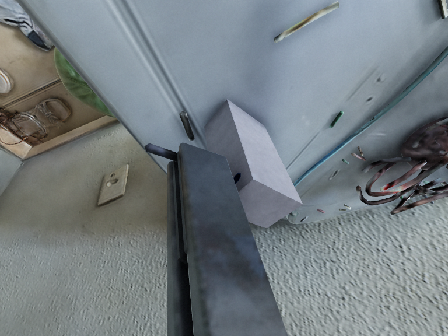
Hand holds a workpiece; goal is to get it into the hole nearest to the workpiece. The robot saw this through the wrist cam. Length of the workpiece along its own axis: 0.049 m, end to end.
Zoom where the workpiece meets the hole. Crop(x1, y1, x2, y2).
crop(190, 120, 290, 220)
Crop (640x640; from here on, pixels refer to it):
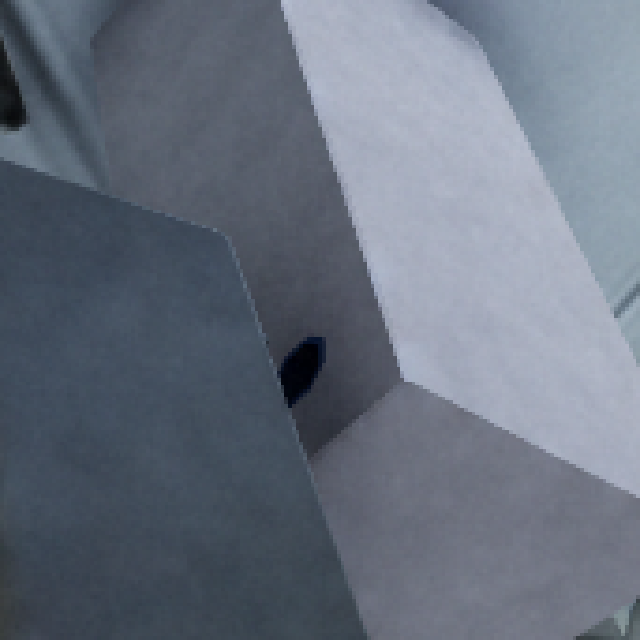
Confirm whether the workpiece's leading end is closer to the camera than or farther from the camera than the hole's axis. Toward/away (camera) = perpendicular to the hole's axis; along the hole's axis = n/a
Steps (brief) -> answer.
Leading end at [270, 361], hole at [297, 373]
Gap along the axis ≈ 1.3 mm
Pushed straight in, it lands at [281, 367]
Its miss has a component of 17.7 px farther from the camera
Scale that way ≈ 6.83 px/mm
Offset = 17.7 / 6.83 = 2.6 mm
So: farther
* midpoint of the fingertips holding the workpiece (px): [47, 266]
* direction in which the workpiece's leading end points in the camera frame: [0.83, 0.30, 0.47]
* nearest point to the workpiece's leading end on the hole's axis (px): [286, 367]
